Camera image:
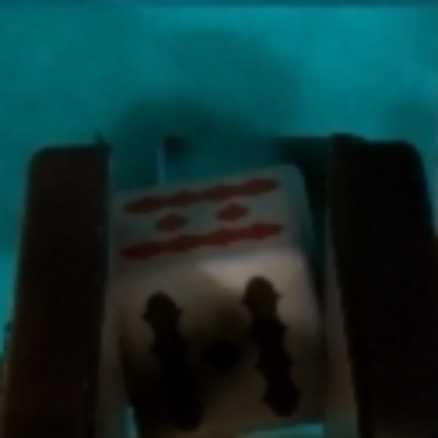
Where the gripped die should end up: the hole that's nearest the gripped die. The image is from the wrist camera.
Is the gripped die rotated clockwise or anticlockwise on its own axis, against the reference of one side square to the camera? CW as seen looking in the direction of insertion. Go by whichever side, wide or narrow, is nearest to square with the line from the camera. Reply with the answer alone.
Anticlockwise

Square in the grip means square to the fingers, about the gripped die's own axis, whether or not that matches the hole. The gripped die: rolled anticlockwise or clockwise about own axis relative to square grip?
Anticlockwise

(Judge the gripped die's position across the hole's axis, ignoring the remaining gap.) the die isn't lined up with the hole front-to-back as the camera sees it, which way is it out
forward, toward the camera

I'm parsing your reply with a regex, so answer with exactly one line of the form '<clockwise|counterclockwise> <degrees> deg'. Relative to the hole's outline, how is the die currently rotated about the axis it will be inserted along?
counterclockwise 10 deg

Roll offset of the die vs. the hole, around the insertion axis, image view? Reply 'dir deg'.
ccw 10

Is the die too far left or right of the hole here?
left

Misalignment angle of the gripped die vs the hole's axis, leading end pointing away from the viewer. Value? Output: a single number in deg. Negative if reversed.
6

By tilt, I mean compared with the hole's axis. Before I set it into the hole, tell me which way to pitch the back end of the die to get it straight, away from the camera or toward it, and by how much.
Away from the camera by 6°

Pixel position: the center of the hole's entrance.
x=265, y=224

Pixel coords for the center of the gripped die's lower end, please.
x=220, y=257

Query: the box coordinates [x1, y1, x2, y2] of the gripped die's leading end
[103, 156, 333, 356]

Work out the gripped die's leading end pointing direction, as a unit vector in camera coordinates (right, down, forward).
[-0.06, -0.47, 0.88]

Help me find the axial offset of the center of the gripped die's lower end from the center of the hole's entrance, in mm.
8 mm

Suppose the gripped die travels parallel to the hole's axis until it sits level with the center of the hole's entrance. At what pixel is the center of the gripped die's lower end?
x=221, y=201

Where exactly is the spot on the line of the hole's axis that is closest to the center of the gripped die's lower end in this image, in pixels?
x=265, y=280
